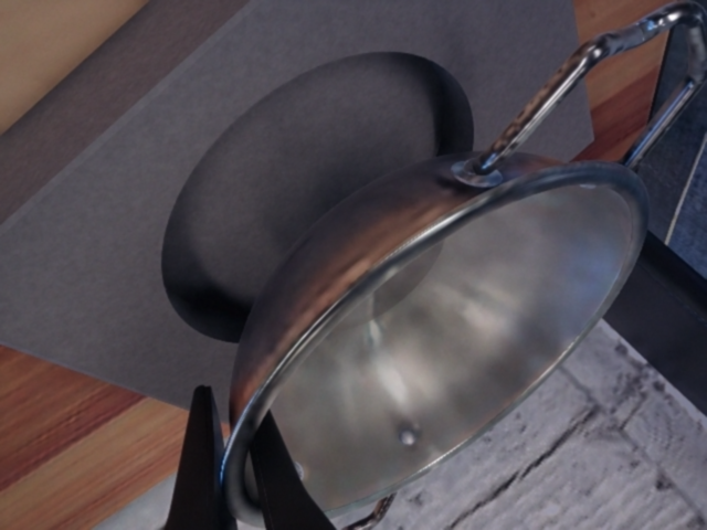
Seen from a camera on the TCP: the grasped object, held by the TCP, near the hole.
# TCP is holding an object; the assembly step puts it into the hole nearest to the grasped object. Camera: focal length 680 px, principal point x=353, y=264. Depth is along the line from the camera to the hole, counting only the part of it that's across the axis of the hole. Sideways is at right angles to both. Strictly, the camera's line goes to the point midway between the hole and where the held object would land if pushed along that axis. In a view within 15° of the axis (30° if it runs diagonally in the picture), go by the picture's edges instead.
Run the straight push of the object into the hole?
No. Shift the object 3.9 mm toward the camera. Then guide it straight in.
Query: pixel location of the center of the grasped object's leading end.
x=373, y=268
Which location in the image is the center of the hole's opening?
x=332, y=217
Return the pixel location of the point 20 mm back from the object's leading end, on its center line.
x=427, y=334
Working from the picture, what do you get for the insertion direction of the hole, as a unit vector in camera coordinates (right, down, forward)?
[-0.54, -0.65, 0.54]
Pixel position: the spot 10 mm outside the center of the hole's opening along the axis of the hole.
x=357, y=245
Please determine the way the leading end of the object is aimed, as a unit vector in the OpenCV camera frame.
[-0.53, -0.66, 0.54]
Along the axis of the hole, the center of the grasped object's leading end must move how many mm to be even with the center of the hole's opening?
14.7 mm
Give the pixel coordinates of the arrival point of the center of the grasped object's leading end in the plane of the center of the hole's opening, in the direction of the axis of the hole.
x=338, y=226
